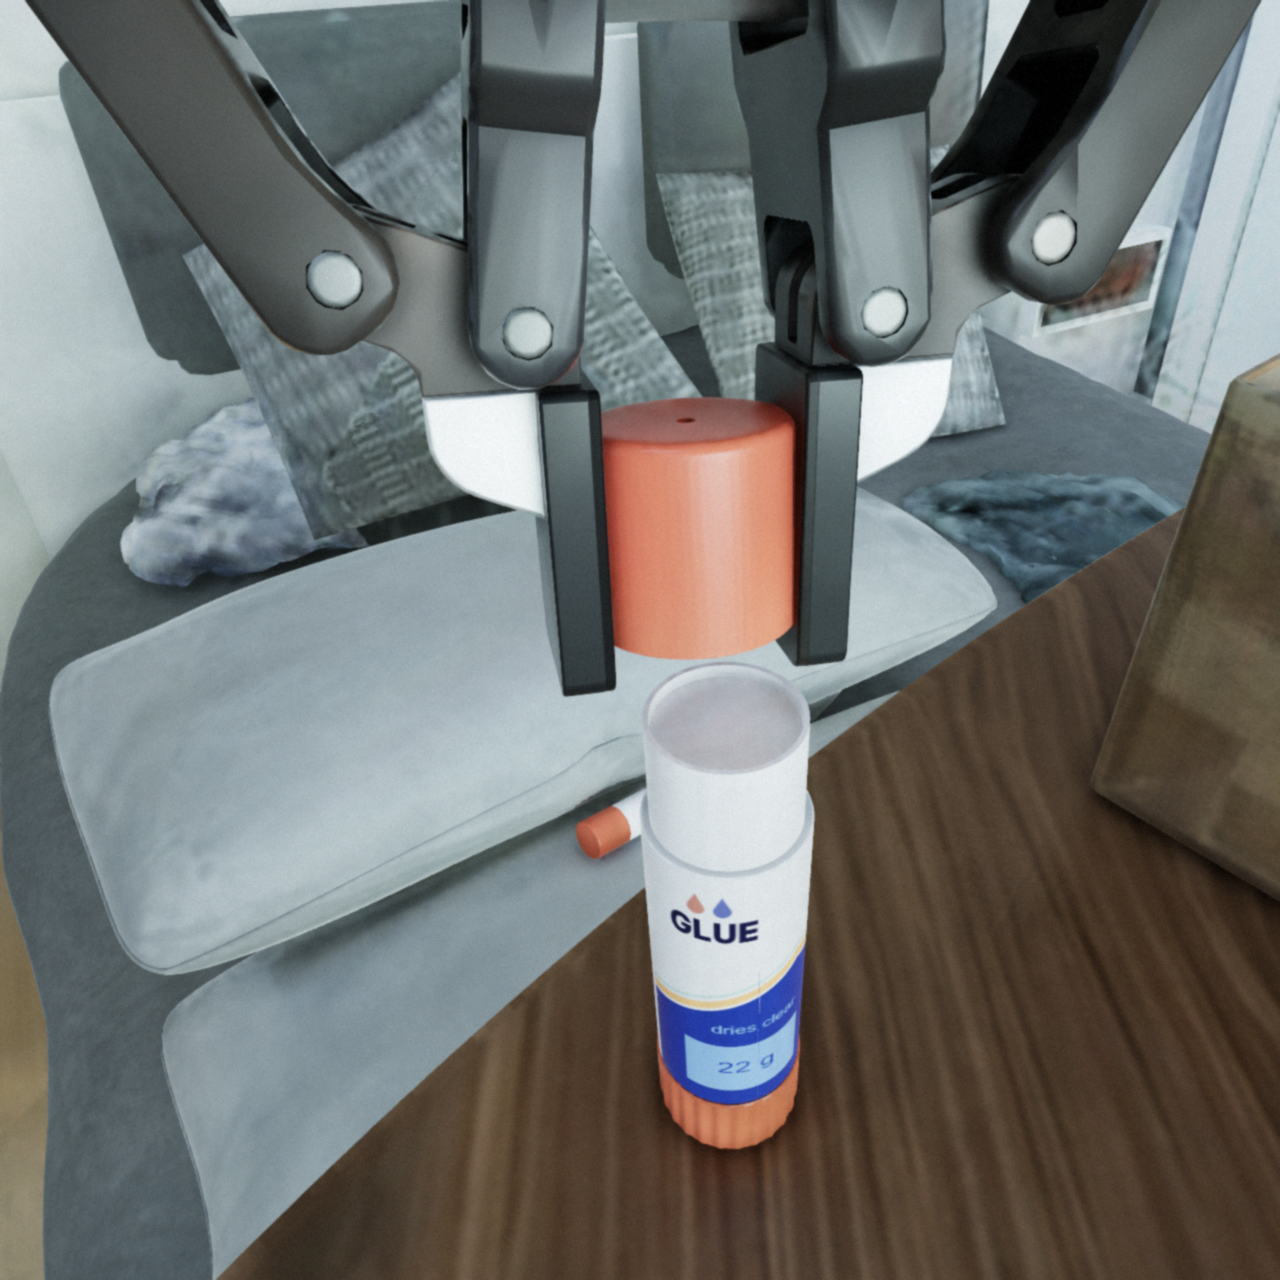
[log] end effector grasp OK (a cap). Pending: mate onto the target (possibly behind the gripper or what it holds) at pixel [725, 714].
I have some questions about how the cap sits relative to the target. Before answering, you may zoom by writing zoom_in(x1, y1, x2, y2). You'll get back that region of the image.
zoom_in(390, 200, 1000, 810)
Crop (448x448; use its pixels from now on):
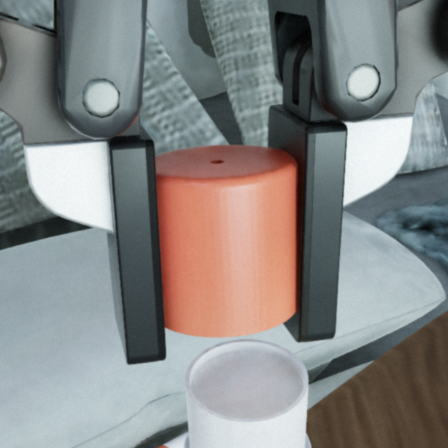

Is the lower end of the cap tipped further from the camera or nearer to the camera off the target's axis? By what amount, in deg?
nearer, 13°

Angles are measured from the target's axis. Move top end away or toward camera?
toward

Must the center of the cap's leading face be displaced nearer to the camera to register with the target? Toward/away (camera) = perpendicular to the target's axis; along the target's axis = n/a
yes

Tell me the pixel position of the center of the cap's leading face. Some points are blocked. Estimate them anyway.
[222, 305]

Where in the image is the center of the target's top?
[246, 377]

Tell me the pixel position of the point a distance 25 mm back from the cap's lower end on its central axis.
[217, 166]

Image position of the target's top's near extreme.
[247, 422]

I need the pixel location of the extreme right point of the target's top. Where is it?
[308, 377]

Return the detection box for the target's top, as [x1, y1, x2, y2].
[185, 338, 308, 422]

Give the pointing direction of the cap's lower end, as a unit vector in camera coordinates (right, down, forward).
[0.06, 0.90, 0.42]

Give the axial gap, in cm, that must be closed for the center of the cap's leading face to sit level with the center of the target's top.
1.5 cm

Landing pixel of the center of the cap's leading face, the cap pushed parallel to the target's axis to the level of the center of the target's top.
[224, 366]
